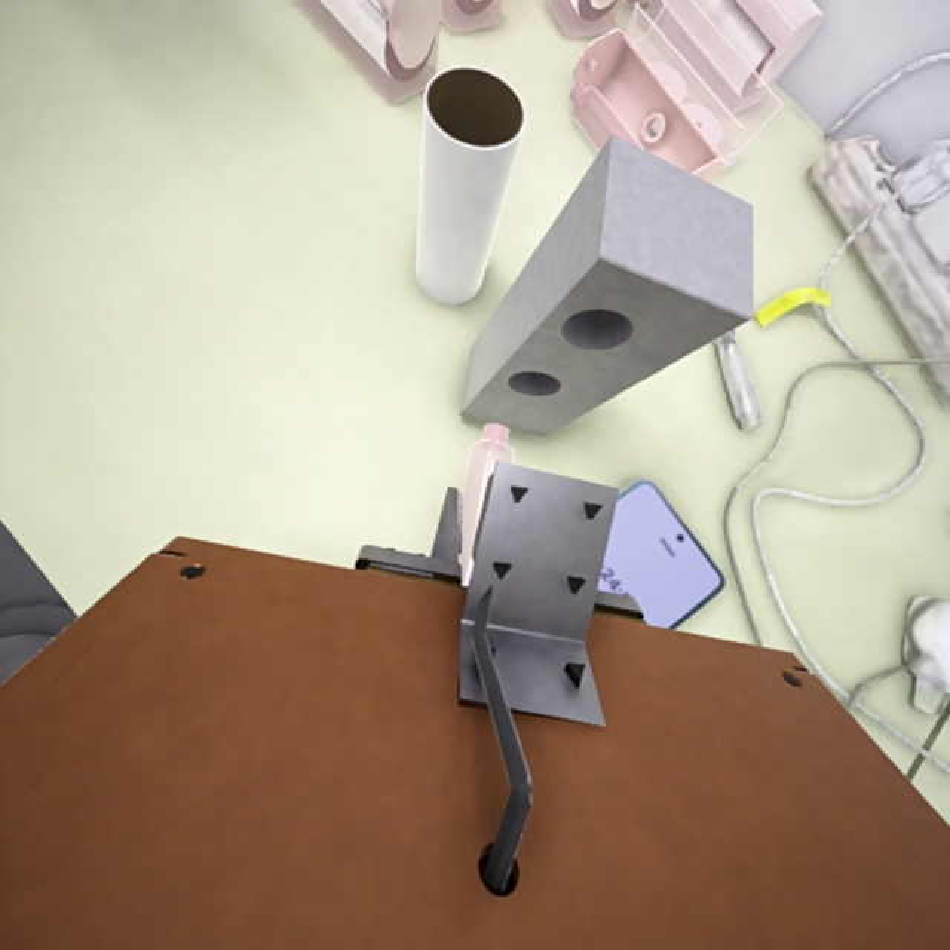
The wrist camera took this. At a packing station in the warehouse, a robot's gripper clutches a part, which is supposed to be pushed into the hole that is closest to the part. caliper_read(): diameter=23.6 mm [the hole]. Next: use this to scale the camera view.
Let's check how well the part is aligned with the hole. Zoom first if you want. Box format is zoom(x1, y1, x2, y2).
zoom(380, 330, 600, 550)
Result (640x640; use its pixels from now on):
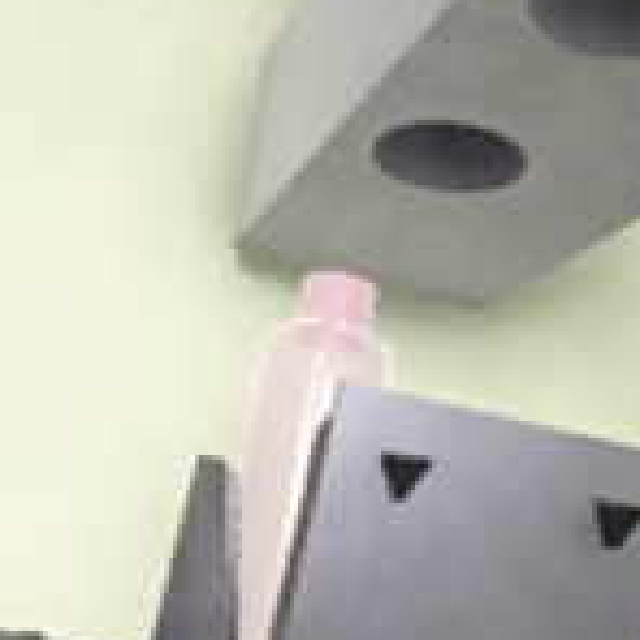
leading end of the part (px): (340, 284)
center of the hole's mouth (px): (448, 159)
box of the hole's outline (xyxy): [371, 120, 527, 193]
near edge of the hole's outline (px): (457, 121)
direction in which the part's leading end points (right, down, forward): [0.19, -0.96, 0.21]
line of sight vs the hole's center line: 63.5 degrees
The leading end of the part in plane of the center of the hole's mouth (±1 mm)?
no
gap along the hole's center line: 20.7 mm
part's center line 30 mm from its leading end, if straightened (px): (311, 474)
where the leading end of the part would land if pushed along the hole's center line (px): (358, 161)
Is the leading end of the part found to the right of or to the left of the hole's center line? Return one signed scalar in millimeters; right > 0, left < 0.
-13.6
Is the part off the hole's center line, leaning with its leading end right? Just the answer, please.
yes
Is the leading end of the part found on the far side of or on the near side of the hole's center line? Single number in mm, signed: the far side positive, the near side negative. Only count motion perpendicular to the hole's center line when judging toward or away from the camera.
4.4
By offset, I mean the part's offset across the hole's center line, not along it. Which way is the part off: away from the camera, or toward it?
away
